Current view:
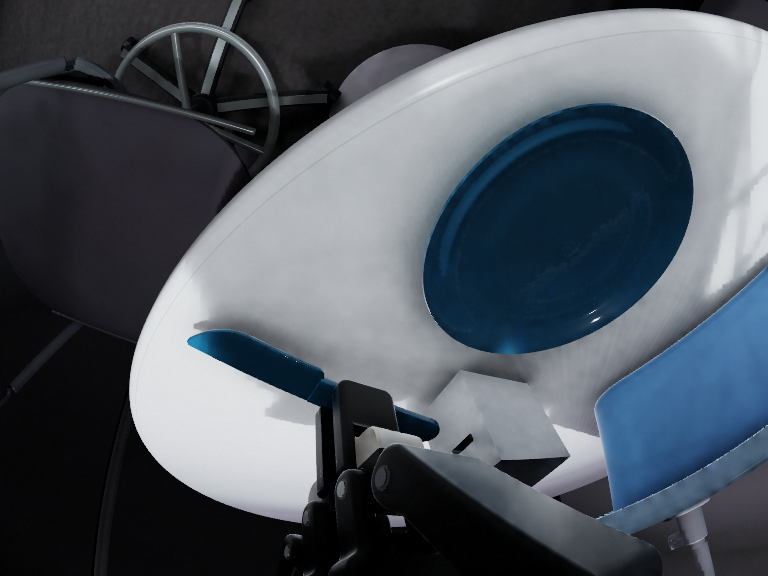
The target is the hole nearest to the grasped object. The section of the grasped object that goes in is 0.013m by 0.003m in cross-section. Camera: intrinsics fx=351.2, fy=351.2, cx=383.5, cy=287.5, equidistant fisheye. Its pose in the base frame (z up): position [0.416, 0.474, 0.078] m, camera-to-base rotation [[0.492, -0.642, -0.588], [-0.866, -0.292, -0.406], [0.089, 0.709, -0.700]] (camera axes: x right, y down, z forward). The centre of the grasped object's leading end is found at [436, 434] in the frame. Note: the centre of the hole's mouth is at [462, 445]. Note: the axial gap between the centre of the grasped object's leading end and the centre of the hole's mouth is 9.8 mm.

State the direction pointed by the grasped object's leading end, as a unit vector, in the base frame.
[-0.04, -0.98, 0.19]

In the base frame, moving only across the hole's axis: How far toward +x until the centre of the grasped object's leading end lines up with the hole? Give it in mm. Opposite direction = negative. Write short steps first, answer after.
Move toward the bottom of the picture ≈ 4.2 mm, along [-0.40, 0.00, 0.91]
Move further from the camera ≈ -6.1 mm, along [-0.91, 0.00, -0.40]
x: 4.2 × -0.4 + -6.1 × -0.91 = 3.9 mm
Answer: +3.9

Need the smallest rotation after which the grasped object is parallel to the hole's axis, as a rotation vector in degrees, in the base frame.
[11, 0, 2]

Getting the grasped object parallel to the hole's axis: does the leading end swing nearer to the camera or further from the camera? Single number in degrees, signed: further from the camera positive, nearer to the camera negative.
+3

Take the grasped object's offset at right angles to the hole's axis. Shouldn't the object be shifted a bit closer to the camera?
Yes

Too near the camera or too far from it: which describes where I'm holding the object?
Too far from it.

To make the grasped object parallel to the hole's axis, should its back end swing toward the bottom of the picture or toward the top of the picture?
down

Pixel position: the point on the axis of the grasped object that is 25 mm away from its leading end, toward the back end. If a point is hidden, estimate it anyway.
[385, 416]

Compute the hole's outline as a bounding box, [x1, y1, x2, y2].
[451, 432, 474, 458]

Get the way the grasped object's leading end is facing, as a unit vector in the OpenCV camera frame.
[0.85, 0.45, 0.28]

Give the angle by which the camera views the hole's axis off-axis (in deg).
48

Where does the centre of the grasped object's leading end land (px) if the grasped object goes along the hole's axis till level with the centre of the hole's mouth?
[454, 435]
